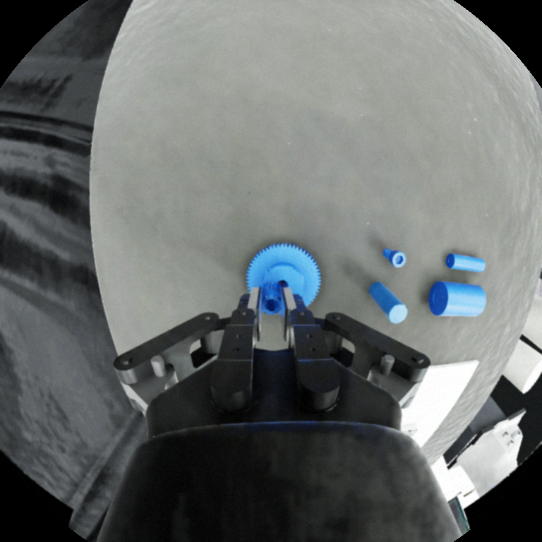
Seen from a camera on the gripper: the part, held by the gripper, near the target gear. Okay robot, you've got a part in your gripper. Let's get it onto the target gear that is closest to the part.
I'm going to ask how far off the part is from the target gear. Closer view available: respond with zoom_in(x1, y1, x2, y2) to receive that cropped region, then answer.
zoom_in(210, 250, 330, 370)
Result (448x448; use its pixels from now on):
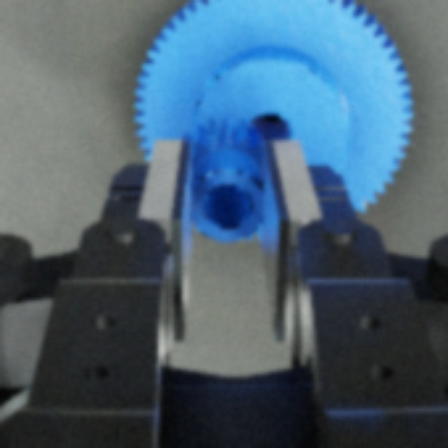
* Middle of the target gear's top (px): [269, 134]
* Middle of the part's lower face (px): [225, 165]
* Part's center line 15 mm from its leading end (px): [227, 195]
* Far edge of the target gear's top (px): [253, 204]
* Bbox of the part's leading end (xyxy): [172, 116, 277, 212]
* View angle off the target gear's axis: 20°
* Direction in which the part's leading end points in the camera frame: [-0.03, -0.29, 0.96]
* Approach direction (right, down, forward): [0.10, -0.28, 0.96]
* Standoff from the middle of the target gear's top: 2.6 mm
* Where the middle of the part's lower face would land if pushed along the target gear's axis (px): [226, 160]
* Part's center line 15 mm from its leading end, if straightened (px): [217, 194]
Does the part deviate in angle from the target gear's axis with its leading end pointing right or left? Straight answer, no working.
Left
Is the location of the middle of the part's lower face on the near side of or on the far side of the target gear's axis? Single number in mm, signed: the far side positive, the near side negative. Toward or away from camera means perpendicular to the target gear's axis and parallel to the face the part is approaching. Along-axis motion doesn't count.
7.9
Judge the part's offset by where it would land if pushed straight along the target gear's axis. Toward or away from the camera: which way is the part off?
Away from the camera
